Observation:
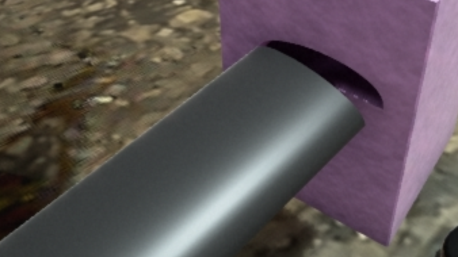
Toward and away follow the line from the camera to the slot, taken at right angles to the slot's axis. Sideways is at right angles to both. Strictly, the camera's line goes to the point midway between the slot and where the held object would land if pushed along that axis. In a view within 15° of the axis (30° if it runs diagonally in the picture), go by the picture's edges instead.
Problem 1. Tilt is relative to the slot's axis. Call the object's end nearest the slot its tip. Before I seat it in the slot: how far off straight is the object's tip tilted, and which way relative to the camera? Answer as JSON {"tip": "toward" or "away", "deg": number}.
{"tip": "toward", "deg": 14}
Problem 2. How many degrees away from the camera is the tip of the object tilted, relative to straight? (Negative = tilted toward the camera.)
-14°
